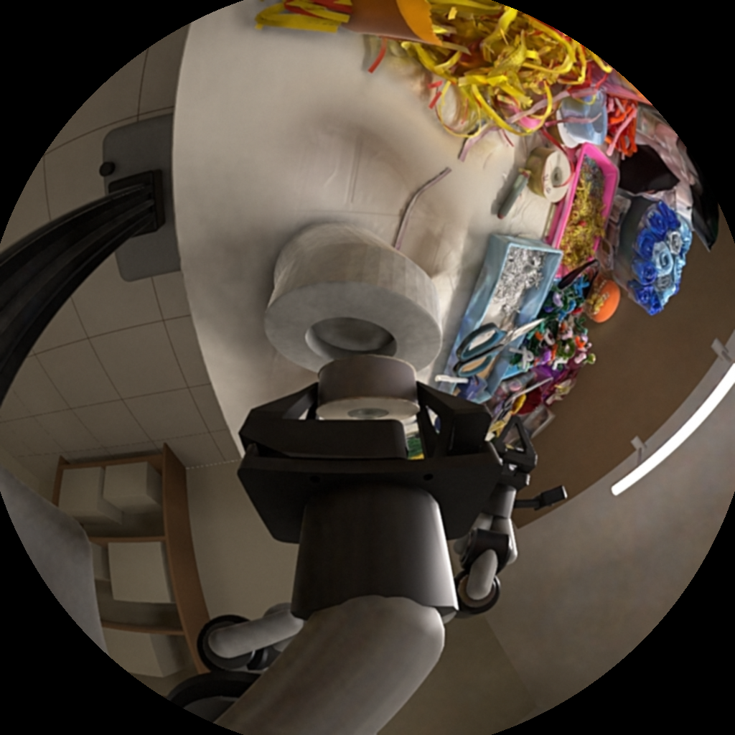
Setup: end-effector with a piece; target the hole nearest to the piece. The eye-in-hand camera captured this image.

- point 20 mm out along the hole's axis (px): (347, 368)
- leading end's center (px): (367, 377)
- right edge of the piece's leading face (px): (414, 377)
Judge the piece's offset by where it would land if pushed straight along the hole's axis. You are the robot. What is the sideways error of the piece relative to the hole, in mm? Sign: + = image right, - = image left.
+14.5 mm
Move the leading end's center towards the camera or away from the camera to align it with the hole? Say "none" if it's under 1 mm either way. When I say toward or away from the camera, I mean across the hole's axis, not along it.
away
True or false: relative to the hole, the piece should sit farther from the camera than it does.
True
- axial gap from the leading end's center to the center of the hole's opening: 26.8 mm
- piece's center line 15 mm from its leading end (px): (367, 397)
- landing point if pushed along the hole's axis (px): (370, 344)
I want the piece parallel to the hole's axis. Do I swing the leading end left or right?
right
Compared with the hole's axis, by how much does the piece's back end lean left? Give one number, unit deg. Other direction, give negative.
-7
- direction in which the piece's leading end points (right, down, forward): [-0.02, -0.91, 0.41]
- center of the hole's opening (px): (351, 345)
